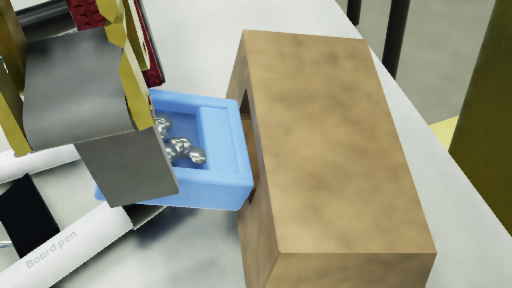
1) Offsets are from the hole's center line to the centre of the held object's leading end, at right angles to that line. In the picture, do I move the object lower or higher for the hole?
Move it higher in the picture.
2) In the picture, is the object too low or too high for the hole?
It's too low in the picture.
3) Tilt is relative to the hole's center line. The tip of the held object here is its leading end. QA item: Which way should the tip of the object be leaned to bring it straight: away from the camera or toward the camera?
The tip should be leaned 8° toward the camera.
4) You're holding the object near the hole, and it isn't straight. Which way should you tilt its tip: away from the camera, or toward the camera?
toward
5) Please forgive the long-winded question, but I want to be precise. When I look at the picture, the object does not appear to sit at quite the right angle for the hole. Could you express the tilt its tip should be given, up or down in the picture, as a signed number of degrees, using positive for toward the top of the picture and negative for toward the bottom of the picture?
+4°
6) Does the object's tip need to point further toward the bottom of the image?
No
